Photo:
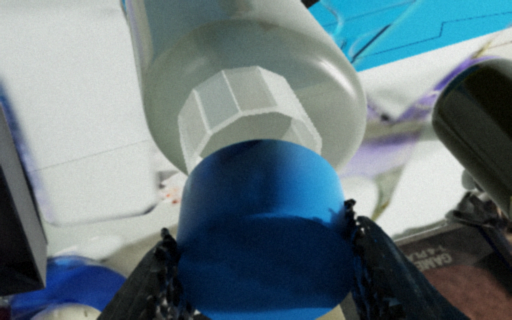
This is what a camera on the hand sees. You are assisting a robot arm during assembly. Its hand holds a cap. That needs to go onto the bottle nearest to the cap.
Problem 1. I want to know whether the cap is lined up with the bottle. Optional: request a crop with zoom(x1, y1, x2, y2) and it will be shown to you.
zoom(130, 10, 410, 290)
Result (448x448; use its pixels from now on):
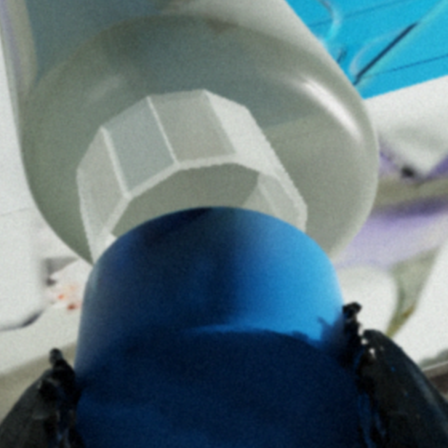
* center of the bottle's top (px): (204, 246)

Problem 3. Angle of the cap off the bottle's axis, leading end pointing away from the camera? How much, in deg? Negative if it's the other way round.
7.1

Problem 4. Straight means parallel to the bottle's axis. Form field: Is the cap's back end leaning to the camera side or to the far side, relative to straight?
The back end leans 7.1° to the camera side.
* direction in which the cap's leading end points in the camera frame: [-0.03, -0.61, 0.79]
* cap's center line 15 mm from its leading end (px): (216, 389)
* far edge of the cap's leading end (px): (243, 394)
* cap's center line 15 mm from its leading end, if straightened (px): (242, 390)
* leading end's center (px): (212, 311)

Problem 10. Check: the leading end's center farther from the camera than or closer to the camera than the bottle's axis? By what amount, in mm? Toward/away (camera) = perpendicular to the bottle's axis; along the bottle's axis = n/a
7.2 mm farther

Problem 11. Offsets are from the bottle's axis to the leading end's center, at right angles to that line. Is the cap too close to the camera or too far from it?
Too far
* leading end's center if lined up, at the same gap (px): (215, 274)
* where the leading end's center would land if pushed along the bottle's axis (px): (201, 284)
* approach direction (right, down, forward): [-0.26, -0.63, 0.73]

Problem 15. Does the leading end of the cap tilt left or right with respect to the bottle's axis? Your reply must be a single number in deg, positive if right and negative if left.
12.2

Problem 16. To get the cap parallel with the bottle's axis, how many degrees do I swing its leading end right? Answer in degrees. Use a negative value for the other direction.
-12.2
